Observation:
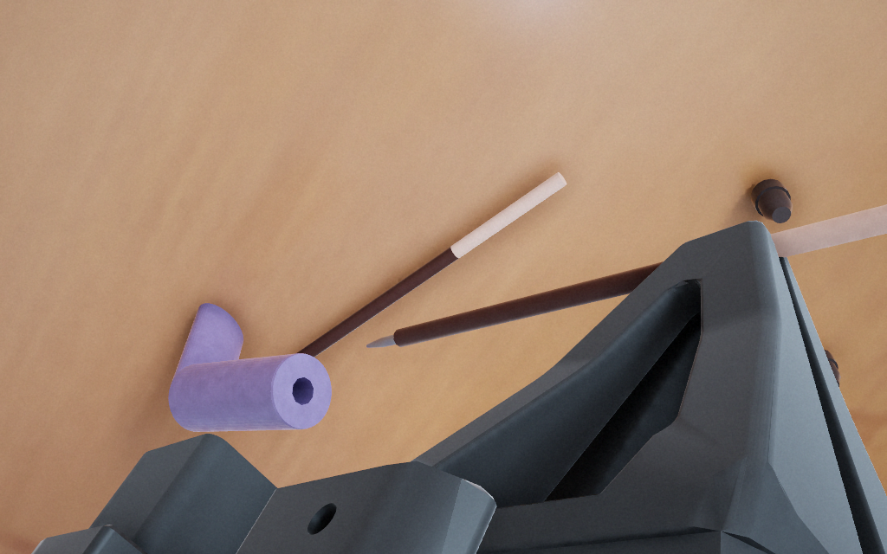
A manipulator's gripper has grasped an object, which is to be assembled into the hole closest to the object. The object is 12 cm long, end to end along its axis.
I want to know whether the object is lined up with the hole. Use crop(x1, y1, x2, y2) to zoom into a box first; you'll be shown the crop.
crop(220, 260, 430, 470)
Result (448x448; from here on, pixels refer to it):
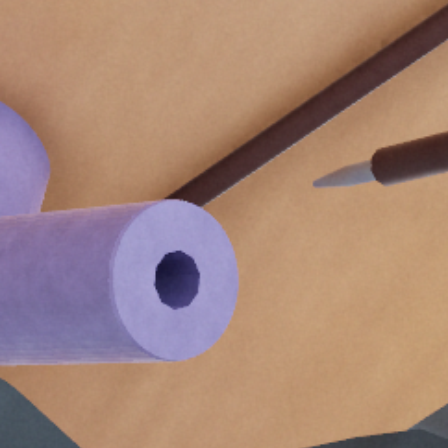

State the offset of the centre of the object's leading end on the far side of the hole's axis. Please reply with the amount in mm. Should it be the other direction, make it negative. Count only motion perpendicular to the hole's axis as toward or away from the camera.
4

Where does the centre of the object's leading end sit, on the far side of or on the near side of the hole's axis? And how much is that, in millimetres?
far side, 4 mm

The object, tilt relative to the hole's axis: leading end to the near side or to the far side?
far side

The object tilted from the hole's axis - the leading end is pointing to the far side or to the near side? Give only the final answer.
far side
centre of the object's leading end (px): [312, 184]
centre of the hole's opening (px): [177, 279]
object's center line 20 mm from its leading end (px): [438, 153]
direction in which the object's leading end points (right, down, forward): [-0.66, 0.20, 0.73]
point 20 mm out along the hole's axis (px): [303, 271]
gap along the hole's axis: 18 mm
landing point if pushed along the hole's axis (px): [202, 195]
